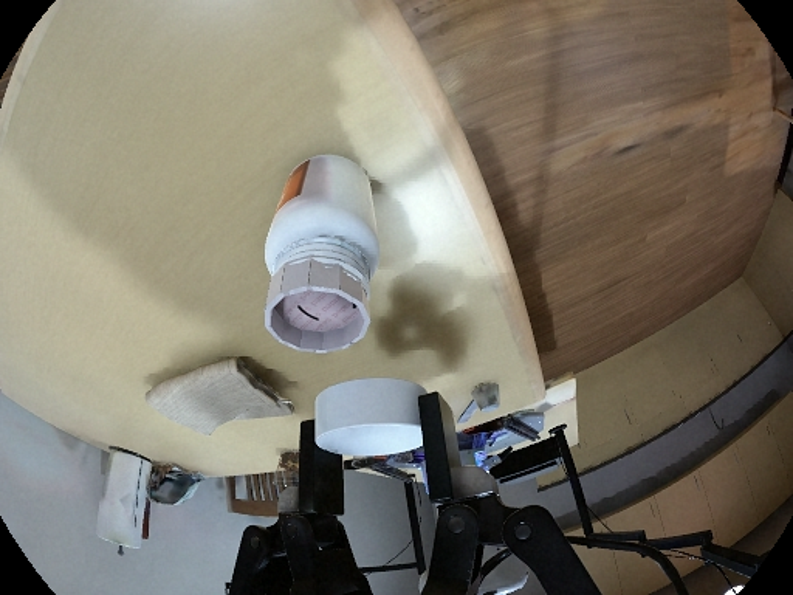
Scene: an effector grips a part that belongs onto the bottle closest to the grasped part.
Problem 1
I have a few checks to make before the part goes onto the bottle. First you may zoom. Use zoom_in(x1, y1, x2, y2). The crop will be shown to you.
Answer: zoom_in(250, 260, 510, 520)
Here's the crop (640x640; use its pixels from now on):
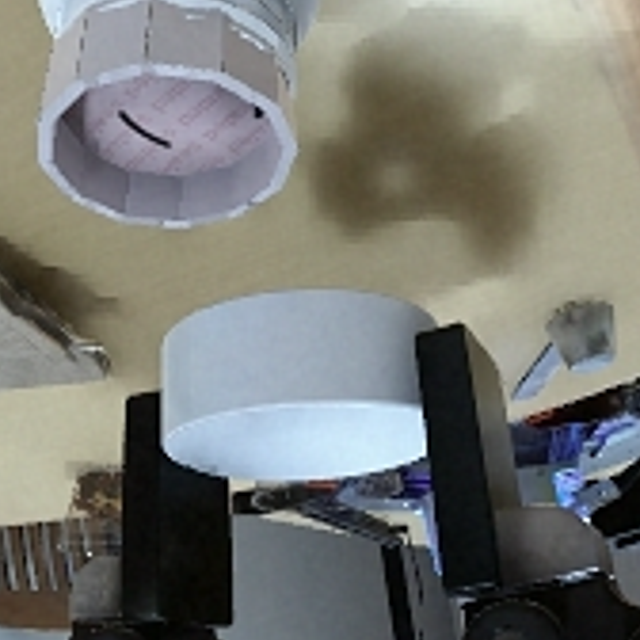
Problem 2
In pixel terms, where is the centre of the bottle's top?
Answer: [165, 157]
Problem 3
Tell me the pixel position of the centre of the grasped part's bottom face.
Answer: [302, 349]
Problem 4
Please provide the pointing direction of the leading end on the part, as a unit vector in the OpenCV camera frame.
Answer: [-0.10, -0.74, 0.66]
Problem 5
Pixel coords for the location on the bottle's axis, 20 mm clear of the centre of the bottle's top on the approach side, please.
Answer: [161, 279]
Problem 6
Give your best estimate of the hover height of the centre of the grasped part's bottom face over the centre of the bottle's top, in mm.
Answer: 19
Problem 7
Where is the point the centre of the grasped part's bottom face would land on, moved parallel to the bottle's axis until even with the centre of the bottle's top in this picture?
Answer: [292, 246]
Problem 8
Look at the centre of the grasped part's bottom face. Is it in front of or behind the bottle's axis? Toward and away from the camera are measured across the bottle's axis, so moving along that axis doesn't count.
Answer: behind
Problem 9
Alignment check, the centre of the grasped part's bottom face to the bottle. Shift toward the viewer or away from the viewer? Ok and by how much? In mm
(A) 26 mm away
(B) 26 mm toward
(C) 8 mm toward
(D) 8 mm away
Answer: B
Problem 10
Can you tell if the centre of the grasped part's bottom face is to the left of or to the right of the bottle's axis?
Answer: right
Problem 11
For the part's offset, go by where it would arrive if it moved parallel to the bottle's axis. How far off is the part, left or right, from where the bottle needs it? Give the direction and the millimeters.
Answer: 20 mm right
